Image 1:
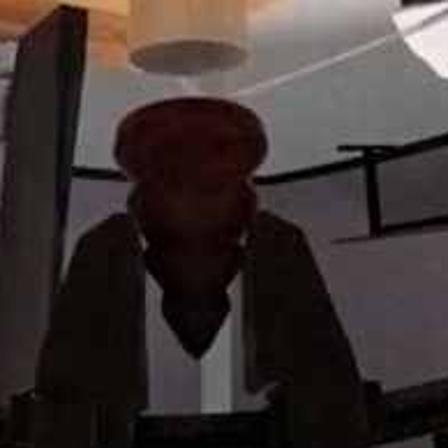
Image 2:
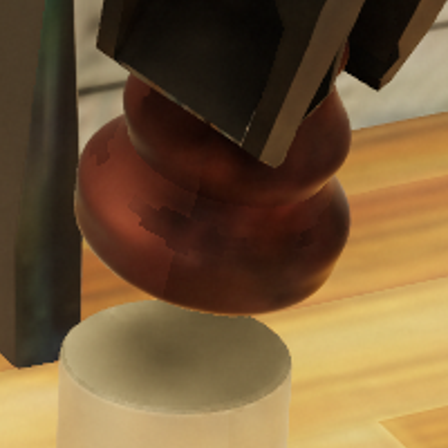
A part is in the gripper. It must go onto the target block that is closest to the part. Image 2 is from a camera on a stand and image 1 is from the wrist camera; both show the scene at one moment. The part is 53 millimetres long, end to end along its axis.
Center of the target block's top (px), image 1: [188, 61]
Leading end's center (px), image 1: [189, 121]
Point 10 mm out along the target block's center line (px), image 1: [189, 102]
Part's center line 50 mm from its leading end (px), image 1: [196, 347]
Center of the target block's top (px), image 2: [176, 352]
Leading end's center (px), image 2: [199, 249]
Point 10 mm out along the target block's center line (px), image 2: [179, 280]
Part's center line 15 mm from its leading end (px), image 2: [228, 148]
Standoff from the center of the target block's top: 15 mm
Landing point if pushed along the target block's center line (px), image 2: [193, 356]
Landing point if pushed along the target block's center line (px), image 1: [188, 58]
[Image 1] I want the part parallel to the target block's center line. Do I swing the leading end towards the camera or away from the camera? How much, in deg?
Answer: Towards, 13°
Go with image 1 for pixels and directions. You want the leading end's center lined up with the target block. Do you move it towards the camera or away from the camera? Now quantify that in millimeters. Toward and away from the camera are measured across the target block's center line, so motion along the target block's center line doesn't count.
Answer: Away, 2 mm
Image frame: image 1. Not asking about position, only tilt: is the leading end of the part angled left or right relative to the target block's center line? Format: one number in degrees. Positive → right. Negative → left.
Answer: -1
